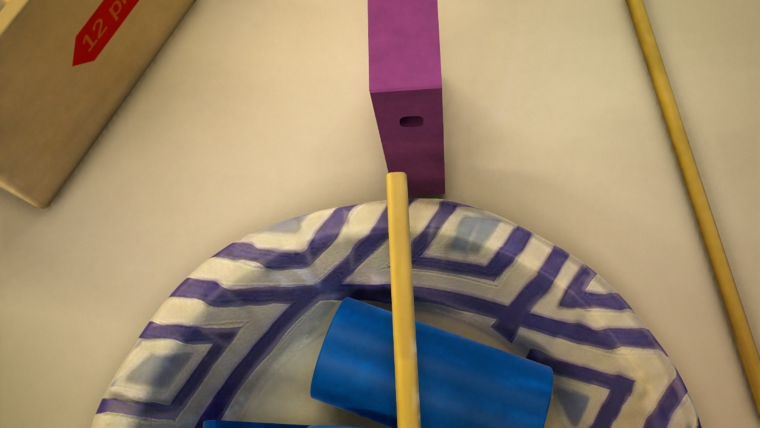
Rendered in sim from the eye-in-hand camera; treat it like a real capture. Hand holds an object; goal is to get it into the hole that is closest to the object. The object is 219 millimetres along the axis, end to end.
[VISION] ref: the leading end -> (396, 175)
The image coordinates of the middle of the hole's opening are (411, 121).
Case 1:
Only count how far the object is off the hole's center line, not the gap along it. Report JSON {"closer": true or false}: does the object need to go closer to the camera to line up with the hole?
{"closer": false}
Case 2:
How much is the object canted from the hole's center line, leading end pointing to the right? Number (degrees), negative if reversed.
-1
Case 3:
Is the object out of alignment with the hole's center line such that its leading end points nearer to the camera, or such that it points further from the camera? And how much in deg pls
0°
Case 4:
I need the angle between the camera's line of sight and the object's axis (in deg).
68
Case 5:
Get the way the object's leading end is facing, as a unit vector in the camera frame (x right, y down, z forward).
[-0.04, -0.94, 0.33]
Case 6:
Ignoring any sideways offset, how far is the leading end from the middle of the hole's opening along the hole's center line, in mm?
15.5 mm
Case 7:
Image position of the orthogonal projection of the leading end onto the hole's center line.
(413, 178)
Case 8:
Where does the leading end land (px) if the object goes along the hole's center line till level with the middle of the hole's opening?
(394, 118)
